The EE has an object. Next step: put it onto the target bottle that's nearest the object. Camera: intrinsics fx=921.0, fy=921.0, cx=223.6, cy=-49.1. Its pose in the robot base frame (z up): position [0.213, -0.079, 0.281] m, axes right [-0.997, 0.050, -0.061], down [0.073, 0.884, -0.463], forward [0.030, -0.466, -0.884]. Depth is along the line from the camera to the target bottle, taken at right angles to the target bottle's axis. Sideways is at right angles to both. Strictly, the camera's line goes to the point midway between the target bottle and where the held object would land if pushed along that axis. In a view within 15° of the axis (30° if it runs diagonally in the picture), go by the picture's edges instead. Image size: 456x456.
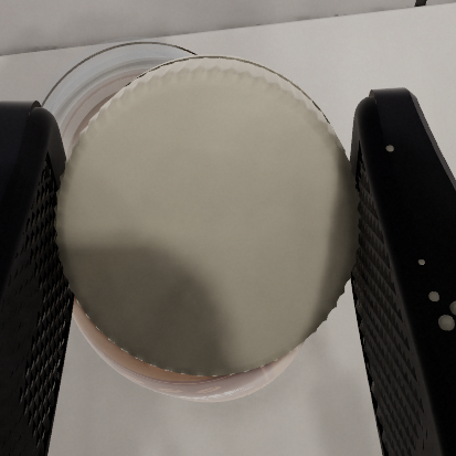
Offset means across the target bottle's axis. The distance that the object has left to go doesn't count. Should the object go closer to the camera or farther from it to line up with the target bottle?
Farther
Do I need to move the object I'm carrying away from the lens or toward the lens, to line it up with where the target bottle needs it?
I need to move it away from the lens.
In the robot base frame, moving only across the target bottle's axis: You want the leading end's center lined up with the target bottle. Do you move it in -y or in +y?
-y
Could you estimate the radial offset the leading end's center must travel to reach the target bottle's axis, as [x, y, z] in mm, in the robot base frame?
[11.3, -11.3, 0.0]
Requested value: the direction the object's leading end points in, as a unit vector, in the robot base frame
[0.01, -0.43, -0.90]
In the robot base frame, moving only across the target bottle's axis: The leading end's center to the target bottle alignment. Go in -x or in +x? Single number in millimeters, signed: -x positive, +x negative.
-11.3
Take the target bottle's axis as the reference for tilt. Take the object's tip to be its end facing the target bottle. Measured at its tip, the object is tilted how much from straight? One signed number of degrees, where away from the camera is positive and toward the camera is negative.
+24°
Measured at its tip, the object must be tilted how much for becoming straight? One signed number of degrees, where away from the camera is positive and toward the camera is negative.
-24°
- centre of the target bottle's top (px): (128, 125)
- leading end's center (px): (212, 189)
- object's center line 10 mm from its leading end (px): (208, 210)
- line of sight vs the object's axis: 12°
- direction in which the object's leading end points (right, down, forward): [0.02, 0.04, 1.00]
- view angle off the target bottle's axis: 19°
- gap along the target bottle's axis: 9.2 mm
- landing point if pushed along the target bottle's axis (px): (217, 206)
